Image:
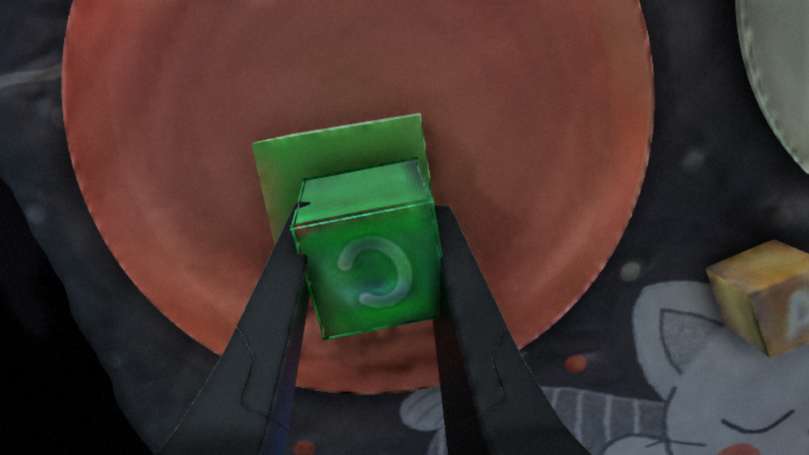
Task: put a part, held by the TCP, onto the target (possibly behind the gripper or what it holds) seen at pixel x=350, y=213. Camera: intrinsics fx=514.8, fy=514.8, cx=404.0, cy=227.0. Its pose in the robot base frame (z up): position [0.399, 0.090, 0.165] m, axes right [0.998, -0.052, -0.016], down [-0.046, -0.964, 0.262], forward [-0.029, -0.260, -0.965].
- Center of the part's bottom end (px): [371, 218]
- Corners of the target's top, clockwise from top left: [249, 142], [420, 114], [445, 278], [287, 301]
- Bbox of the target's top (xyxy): [249, 114, 445, 301]
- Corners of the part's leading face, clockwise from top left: [302, 177], [417, 155], [433, 255], [329, 276]
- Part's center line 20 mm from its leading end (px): [373, 250]
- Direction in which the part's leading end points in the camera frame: [-0.09, -0.42, 0.90]
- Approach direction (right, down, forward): [0.02, -0.26, 0.97]
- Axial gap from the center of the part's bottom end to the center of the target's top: 5.6 mm
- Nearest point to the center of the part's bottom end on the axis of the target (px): [348, 217]
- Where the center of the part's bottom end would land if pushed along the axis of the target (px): [372, 213]
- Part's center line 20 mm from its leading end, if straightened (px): [364, 238]
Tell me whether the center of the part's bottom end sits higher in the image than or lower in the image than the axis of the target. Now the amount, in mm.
0.2 mm lower
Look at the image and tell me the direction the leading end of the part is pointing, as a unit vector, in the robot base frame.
[-0.10, 0.17, -0.98]
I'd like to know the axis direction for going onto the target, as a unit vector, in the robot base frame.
[0.00, 0.00, -1.00]
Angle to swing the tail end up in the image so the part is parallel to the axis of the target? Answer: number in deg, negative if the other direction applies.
10
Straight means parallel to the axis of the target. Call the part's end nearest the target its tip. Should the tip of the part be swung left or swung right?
It should be swung right.
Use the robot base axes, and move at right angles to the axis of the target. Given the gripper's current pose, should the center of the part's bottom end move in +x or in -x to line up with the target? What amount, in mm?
6.5 mm -x
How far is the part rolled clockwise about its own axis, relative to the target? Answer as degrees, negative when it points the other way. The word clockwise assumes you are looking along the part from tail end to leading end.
-1
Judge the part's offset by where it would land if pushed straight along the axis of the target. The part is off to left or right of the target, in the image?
Right
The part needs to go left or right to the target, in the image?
Left
